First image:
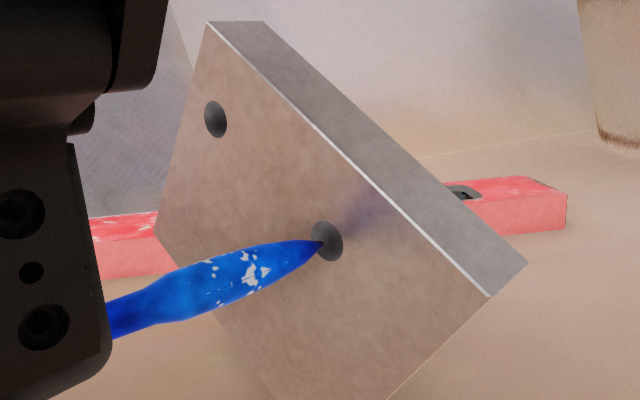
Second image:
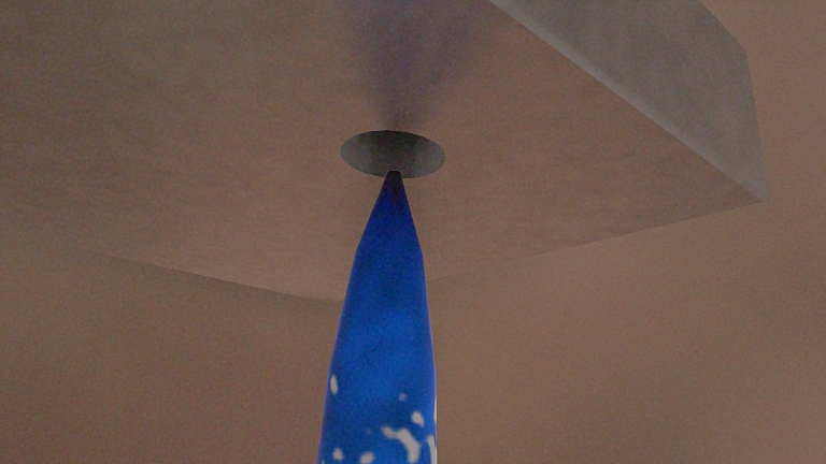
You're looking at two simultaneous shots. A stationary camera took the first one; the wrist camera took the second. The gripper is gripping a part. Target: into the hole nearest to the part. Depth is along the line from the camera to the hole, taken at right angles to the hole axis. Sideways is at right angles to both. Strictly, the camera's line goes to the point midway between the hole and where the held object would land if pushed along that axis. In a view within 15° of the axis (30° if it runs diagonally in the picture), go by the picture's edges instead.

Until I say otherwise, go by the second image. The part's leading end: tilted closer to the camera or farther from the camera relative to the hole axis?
Farther
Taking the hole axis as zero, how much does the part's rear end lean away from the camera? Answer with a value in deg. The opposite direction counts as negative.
-5
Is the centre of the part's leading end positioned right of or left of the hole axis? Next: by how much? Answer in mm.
Right, 0.2 mm
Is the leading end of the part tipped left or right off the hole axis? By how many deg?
0°
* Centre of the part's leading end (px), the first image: [322, 243]
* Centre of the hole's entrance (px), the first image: [326, 241]
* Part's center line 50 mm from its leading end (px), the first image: [157, 302]
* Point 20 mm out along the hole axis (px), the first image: [273, 266]
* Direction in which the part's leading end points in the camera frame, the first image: [0.67, -0.18, 0.72]
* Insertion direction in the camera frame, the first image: [0.67, -0.26, 0.70]
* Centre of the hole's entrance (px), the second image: [393, 156]
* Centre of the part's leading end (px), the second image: [394, 173]
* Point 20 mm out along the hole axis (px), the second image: [380, 332]
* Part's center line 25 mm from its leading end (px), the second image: [379, 401]
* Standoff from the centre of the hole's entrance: 2.1 mm
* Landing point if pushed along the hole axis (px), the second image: [395, 156]
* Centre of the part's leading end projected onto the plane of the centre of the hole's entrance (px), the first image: [327, 241]
